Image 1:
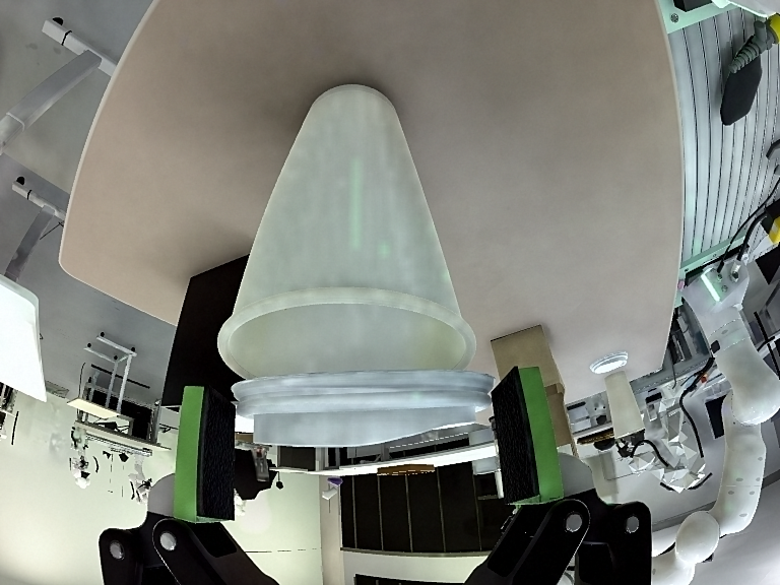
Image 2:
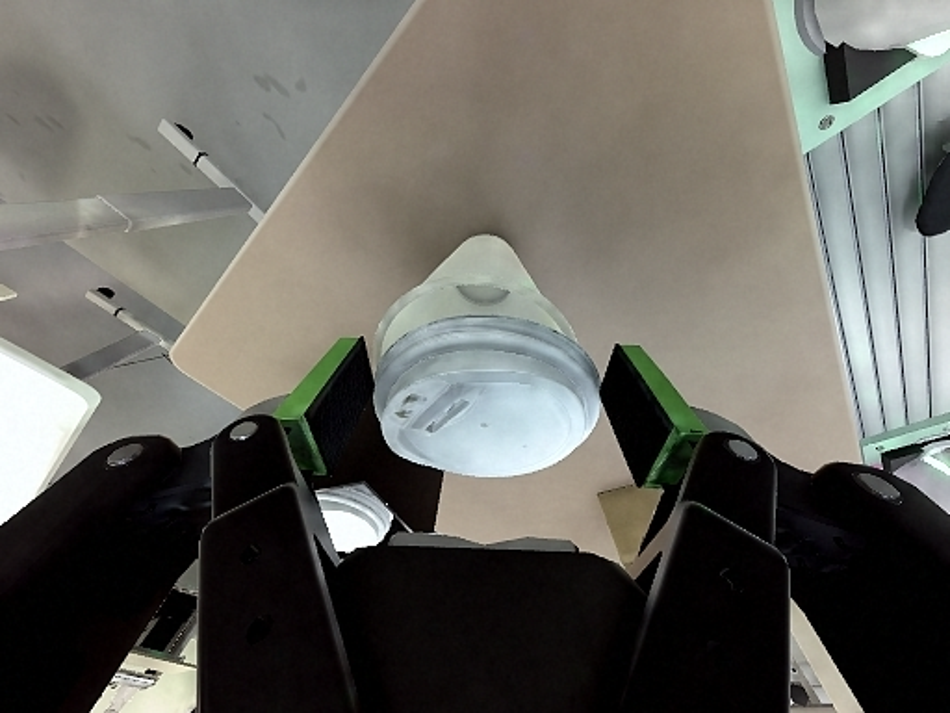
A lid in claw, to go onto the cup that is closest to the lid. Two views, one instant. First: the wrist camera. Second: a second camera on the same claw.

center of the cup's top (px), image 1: [347, 368]
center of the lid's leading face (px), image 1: [363, 395]
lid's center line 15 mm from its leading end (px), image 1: [365, 436]
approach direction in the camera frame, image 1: [-0.06, -0.83, 0.56]
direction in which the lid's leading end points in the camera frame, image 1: [-0.06, -0.91, 0.41]
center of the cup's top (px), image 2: [474, 378]
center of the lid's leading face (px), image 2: [485, 404]
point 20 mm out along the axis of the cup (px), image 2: [471, 411]
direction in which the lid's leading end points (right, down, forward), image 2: [0.05, -0.68, 0.73]
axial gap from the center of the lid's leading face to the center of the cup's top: 0.0076 m
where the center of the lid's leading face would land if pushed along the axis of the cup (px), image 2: [485, 393]
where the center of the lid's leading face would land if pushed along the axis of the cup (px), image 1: [363, 375]

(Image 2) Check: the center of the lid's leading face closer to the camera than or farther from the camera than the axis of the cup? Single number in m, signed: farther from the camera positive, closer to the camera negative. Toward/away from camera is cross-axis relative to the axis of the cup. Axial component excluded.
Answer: 0.0078

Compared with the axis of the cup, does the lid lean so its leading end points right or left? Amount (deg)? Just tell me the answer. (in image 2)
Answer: left, 1 degree

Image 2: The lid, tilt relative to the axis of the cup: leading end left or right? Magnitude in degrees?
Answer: left, 1 degree

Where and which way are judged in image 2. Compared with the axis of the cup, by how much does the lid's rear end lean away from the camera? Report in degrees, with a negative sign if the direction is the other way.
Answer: 10

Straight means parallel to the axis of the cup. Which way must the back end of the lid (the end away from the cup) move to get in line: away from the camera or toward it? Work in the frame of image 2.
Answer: Toward it
